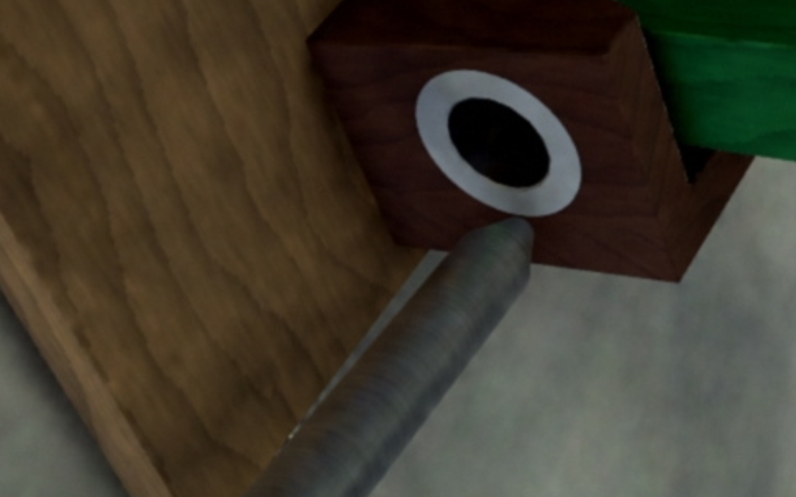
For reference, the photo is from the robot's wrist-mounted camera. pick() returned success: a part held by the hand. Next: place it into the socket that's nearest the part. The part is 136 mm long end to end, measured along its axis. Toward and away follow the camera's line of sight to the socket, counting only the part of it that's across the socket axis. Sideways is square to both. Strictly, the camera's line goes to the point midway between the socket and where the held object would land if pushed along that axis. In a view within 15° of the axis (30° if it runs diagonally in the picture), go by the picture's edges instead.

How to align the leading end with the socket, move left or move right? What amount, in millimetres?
8 mm left
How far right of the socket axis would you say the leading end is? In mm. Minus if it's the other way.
8
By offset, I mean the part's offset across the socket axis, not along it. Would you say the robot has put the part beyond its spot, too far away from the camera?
Yes
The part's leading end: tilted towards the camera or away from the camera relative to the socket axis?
Away
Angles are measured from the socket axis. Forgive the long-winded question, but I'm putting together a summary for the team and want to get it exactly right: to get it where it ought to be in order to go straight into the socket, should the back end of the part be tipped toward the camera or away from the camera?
Away
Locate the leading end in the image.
(519, 230)
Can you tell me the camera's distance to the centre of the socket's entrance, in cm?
18.6 cm
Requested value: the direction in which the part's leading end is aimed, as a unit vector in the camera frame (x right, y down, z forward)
[0.45, -0.44, 0.78]
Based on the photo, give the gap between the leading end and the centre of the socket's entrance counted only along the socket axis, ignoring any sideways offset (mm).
3
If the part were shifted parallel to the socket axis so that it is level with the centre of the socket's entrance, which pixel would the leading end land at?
(532, 212)
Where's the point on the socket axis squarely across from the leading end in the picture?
(484, 161)
